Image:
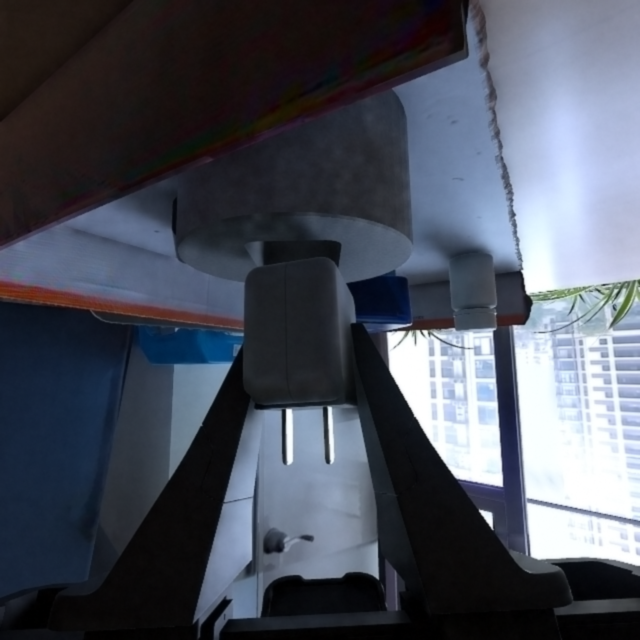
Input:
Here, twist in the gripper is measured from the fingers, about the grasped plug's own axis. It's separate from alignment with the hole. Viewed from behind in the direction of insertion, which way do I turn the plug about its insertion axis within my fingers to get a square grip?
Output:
Clockwise
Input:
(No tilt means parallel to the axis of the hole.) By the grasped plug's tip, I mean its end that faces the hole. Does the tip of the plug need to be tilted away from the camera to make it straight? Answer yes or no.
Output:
no
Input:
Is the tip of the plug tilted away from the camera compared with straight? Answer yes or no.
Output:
yes
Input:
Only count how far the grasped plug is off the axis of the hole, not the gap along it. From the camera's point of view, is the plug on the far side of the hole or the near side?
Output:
The near side
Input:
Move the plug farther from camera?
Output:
Yes
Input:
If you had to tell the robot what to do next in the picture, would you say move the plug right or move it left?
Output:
I'd say move it left.
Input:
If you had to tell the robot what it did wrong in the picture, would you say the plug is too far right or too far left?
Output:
I'd say it's too far right.
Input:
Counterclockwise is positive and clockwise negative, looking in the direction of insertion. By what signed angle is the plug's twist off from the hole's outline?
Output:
+14°
